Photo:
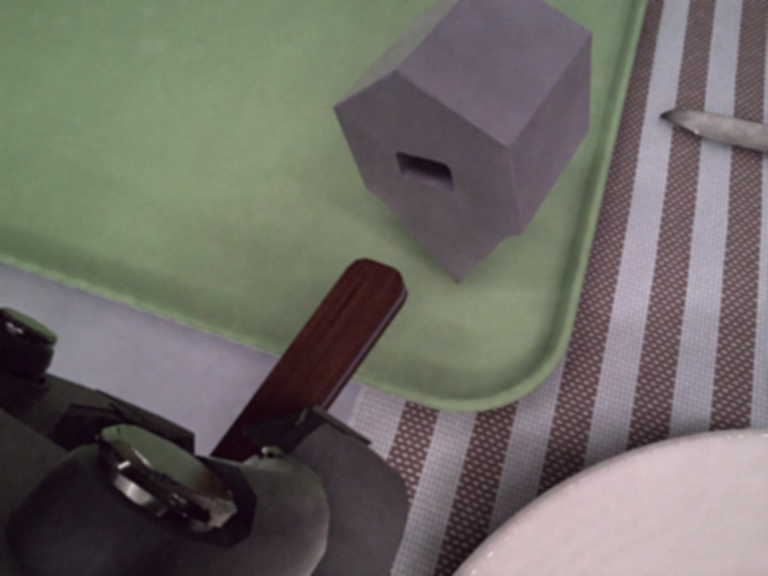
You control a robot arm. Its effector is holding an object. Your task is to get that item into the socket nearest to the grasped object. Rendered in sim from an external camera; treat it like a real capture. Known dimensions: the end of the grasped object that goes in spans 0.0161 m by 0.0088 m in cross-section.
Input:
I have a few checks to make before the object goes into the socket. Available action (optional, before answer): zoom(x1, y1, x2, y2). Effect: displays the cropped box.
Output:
zoom(210, 70, 590, 450)
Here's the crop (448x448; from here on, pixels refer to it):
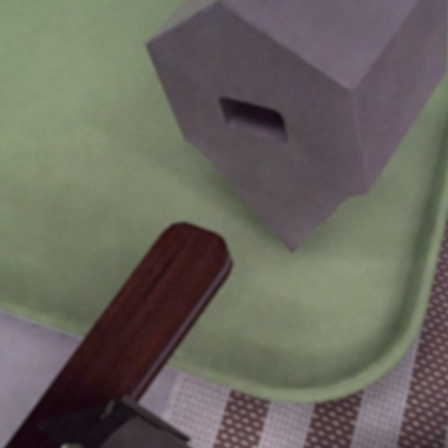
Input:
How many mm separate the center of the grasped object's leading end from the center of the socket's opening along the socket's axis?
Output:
30 mm
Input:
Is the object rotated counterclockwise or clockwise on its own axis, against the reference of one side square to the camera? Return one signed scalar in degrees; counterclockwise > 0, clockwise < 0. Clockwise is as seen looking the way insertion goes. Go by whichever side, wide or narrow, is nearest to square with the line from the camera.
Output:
34
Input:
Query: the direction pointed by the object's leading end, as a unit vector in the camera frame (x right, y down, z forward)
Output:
[0.54, -0.76, 0.37]
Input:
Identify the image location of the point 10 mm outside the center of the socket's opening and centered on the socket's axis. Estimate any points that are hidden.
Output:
x=229, y=150
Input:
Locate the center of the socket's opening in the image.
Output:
x=253, y=119
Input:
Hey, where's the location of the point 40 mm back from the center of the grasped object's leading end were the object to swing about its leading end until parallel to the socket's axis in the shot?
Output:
x=89, y=394
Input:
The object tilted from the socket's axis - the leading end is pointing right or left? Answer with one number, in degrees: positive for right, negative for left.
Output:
-1
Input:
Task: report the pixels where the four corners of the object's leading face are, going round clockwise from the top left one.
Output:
x=176, y=215, x=228, y=234, x=238, y=258, x=188, y=238
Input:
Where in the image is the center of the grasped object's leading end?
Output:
x=207, y=236
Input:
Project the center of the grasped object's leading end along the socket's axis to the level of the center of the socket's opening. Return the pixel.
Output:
x=279, y=140
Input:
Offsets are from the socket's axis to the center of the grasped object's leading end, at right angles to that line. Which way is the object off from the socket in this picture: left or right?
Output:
right
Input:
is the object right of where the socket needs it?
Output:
yes
